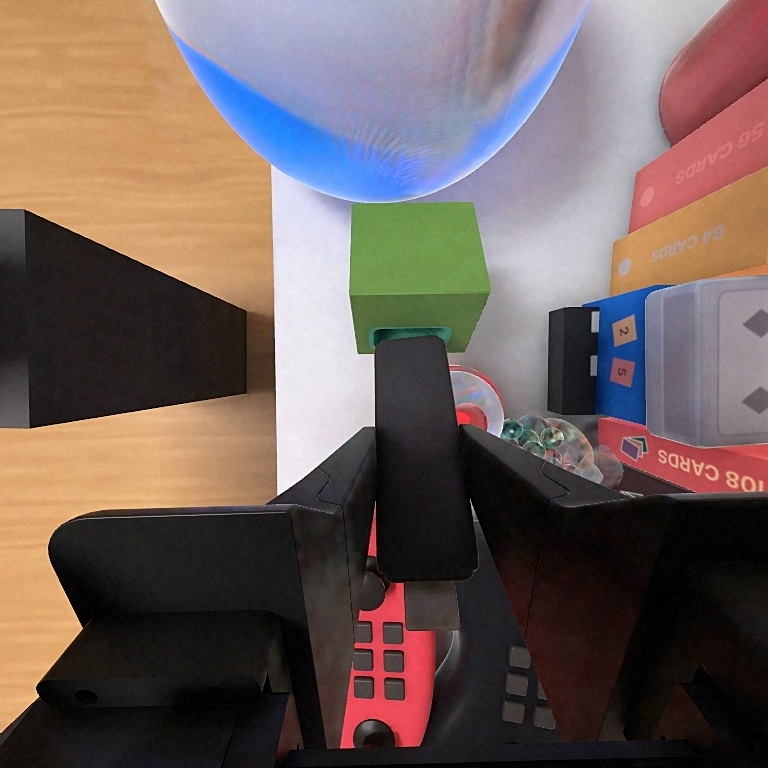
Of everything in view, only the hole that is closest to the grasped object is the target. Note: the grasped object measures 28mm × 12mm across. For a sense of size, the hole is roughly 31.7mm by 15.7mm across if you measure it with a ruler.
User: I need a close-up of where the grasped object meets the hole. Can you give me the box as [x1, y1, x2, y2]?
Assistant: [240, 260, 650, 670]
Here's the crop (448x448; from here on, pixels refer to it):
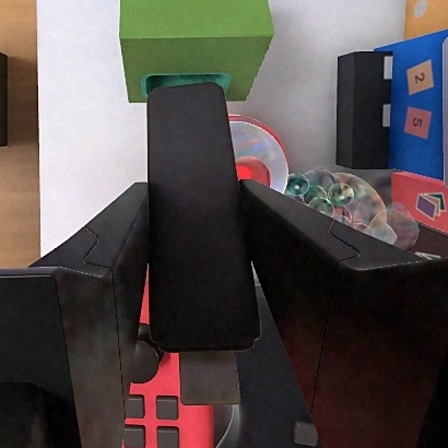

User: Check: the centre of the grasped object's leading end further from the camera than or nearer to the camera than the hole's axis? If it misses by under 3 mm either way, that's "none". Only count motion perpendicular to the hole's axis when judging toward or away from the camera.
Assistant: Nearer

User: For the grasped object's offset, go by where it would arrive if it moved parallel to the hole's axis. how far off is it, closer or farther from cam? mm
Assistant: closer, 9 mm

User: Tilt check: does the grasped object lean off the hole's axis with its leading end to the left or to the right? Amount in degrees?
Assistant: Left, 1 degree

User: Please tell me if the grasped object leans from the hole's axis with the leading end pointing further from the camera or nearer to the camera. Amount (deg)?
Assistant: Further, 7 degrees

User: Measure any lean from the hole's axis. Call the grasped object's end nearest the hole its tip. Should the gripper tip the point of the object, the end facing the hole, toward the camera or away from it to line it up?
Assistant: Toward the camera

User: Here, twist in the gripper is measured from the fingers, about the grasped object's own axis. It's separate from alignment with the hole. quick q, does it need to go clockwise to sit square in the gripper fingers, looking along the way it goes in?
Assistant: yes

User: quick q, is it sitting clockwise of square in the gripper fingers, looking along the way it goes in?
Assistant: no

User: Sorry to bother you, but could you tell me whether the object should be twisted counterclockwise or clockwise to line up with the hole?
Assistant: Clockwise

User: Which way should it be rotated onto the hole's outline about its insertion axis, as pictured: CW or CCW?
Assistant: CW

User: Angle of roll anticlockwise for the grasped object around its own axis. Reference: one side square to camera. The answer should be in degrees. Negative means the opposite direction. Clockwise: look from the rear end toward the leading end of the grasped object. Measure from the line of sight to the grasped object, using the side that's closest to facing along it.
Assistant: 1
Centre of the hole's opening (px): (185, 86)
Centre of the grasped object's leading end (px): (185, 91)
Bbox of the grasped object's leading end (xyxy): [151, 78, 216, 103]
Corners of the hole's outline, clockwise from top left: (145, 75), (227, 74), (221, 95), (146, 96)
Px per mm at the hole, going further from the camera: 1.4
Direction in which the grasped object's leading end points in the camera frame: [-0.02, -0.85, 0.53]
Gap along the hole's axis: 0.009 m
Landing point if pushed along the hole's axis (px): (183, 72)
